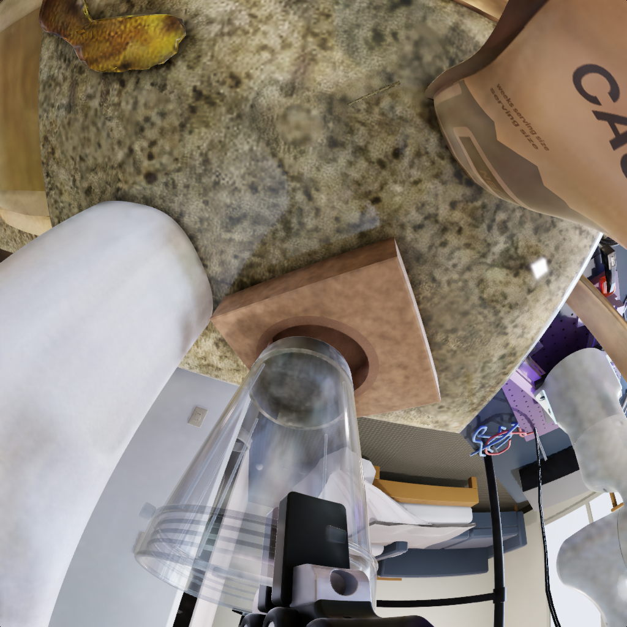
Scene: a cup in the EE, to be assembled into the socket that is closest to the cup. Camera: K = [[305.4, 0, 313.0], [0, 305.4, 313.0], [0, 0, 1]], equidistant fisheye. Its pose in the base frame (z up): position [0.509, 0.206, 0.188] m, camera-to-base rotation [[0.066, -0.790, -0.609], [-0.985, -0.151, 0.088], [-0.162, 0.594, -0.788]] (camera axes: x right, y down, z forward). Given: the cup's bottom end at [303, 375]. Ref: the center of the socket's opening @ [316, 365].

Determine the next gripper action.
Tilt the cup's tail end 11 deg away from the camera, pivoting on its leading end. Shift the cup 0.77 cm right and 0.34 cm toward the camera. Then slide it straight in.
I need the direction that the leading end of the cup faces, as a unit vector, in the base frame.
[-0.20, 0.04, -0.98]
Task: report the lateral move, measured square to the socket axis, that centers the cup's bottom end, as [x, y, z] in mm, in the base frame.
[2.7, -8.0, 0.0]
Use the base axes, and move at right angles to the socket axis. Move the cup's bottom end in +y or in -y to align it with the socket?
-y
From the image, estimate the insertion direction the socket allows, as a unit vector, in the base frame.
[0.00, 0.00, -1.00]
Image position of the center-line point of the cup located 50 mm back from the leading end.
[292, 423]
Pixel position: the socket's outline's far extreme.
[308, 396]
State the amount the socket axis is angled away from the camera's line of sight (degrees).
47 deg
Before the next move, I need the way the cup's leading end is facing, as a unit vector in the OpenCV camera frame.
[0.11, -0.43, 0.89]
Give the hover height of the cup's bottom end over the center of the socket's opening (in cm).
0.96 cm
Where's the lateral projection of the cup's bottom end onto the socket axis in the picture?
[314, 375]
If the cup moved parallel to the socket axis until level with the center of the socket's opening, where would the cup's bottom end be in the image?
[305, 366]
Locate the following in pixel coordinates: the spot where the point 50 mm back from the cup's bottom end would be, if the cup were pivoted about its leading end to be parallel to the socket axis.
[289, 432]
